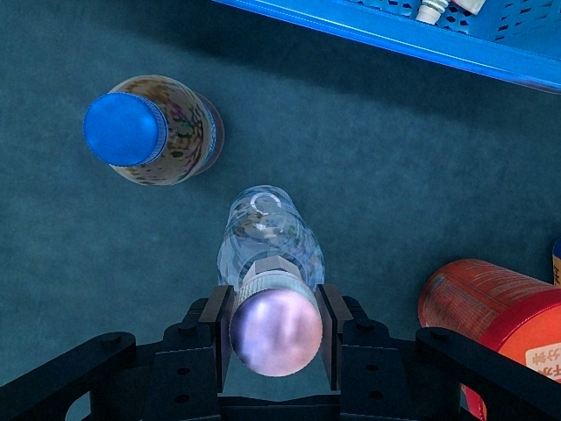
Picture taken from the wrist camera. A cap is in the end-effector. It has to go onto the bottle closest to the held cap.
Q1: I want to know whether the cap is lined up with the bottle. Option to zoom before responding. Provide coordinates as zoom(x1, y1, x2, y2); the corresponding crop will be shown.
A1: zoom(210, 230, 360, 380)
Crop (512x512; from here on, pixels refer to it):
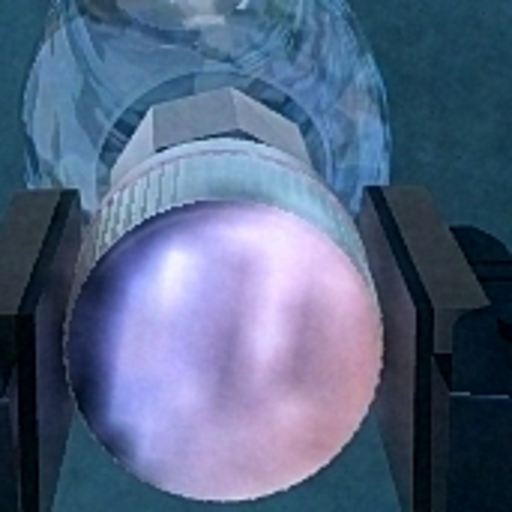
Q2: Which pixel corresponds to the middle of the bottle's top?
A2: [221, 236]
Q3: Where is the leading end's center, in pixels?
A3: [222, 279]
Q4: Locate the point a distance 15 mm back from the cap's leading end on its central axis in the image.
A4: [223, 332]
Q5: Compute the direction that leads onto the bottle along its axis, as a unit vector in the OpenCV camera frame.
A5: [-0.07, -0.18, 0.98]
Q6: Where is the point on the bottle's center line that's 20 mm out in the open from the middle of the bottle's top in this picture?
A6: [232, 313]
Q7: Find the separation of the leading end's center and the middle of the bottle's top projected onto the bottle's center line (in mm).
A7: 9.9
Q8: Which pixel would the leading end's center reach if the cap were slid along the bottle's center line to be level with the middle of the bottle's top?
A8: [217, 243]
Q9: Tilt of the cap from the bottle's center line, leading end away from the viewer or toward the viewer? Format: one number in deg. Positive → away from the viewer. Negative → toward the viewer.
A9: 5
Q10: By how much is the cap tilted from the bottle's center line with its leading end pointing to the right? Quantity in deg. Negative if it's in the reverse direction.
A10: 2
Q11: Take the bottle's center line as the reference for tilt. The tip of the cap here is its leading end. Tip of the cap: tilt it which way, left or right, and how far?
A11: 2° to the left
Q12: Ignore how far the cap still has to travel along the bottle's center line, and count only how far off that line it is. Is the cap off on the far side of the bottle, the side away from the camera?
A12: Yes
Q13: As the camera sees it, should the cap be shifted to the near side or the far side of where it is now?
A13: the near side
